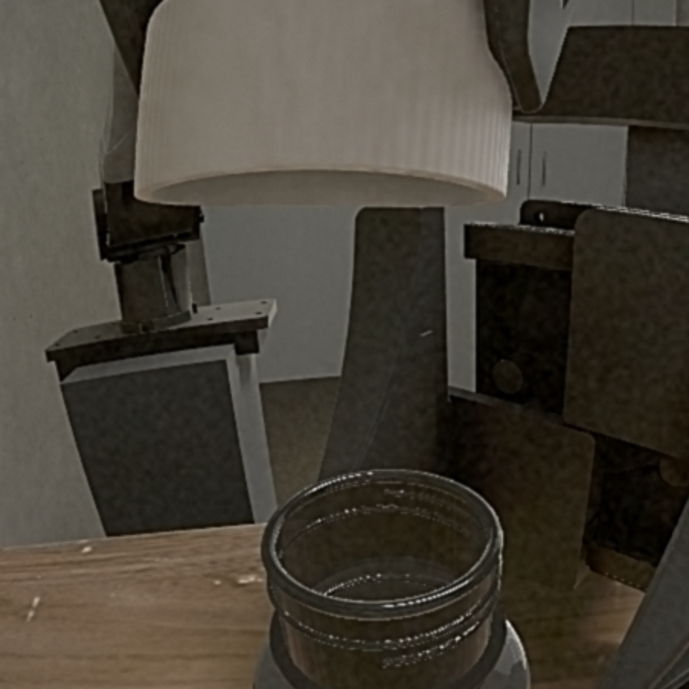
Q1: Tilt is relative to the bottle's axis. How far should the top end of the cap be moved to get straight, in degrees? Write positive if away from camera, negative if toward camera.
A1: -8°
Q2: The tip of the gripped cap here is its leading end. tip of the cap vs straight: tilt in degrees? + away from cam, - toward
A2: -8°
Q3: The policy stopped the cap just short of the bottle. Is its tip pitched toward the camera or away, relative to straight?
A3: Its tip is pitched toward the camera.
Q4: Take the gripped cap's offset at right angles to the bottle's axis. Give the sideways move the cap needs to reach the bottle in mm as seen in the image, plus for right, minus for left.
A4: +4.8 mm
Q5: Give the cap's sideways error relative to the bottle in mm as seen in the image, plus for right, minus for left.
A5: -4.8 mm
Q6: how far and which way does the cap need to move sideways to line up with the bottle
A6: 4.8 mm right
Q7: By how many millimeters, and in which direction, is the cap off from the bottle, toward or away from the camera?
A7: 2.3 mm toward the camera
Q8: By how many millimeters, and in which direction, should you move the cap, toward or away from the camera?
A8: 2.3 mm away from the camera
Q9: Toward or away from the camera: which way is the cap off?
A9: Toward the camera
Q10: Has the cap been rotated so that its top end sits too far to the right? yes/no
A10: yes
